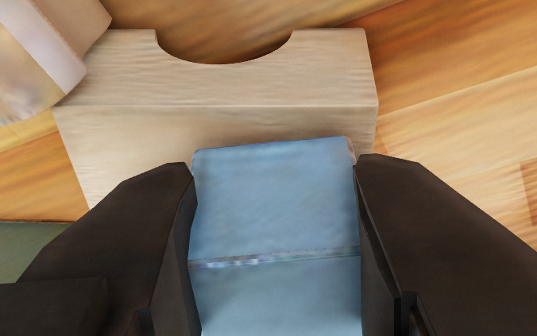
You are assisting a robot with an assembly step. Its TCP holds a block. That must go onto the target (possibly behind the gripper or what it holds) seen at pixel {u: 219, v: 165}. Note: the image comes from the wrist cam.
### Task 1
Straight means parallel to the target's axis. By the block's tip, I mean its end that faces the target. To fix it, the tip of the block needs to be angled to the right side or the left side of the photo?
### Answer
It needs to be angled to the right side.
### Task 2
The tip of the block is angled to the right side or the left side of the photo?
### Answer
It is angled to the left side.
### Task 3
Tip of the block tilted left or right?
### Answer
Left
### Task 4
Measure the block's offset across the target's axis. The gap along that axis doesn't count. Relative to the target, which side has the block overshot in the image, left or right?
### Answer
Right
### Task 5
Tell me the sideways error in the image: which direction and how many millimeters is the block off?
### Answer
Right, 12 mm
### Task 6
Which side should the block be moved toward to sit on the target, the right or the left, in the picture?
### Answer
left
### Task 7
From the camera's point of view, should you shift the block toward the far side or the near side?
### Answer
The near side
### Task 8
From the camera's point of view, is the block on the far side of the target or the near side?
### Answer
The far side
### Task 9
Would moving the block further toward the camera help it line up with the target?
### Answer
Yes
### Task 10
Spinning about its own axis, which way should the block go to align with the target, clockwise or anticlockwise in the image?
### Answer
It should go clockwise.
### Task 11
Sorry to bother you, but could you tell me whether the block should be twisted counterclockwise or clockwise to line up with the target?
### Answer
Clockwise
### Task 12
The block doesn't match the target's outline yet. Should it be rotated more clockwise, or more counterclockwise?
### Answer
It should be rotated more clockwise.
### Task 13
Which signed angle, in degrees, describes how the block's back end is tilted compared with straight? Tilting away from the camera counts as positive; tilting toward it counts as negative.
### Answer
-7.4°
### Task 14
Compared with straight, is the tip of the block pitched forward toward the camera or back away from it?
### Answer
The tip is pitched back away from the camera.
